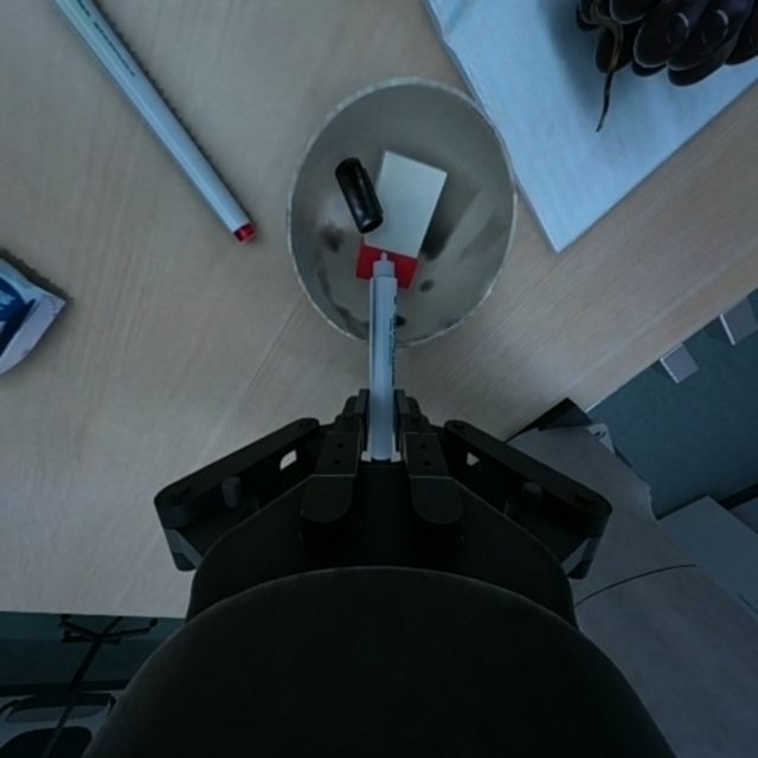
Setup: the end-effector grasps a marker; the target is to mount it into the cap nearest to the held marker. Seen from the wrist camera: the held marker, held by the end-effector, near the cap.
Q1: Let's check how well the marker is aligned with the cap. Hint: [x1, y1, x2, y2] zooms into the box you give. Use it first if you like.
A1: [300, 200, 440, 340]
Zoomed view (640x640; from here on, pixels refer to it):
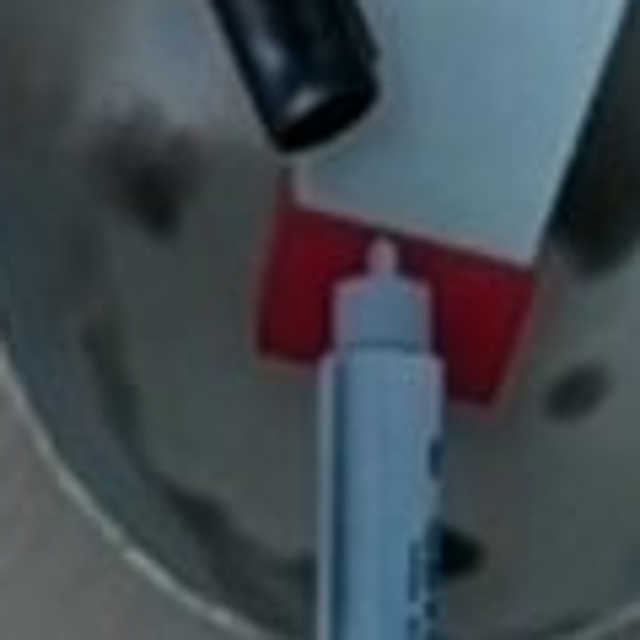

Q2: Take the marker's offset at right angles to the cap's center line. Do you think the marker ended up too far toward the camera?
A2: Yes

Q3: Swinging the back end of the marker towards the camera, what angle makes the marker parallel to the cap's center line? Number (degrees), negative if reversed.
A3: -3

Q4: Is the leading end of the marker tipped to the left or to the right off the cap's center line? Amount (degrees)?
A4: Right, 25°

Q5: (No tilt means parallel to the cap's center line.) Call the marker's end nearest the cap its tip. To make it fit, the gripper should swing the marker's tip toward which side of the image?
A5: Left

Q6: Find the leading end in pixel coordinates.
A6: [383, 241]

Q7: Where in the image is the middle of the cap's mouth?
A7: [328, 121]

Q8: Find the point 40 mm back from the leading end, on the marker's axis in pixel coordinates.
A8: [378, 585]

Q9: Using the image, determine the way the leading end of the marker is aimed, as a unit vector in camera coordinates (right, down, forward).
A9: [0.01, -0.98, -0.22]

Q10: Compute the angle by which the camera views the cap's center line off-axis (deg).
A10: 73°

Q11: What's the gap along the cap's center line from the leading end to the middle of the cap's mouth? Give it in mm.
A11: 15.9 mm

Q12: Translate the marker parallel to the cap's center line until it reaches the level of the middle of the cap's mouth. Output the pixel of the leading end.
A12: [327, 106]

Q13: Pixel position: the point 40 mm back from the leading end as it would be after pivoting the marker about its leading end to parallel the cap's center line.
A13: [513, 555]
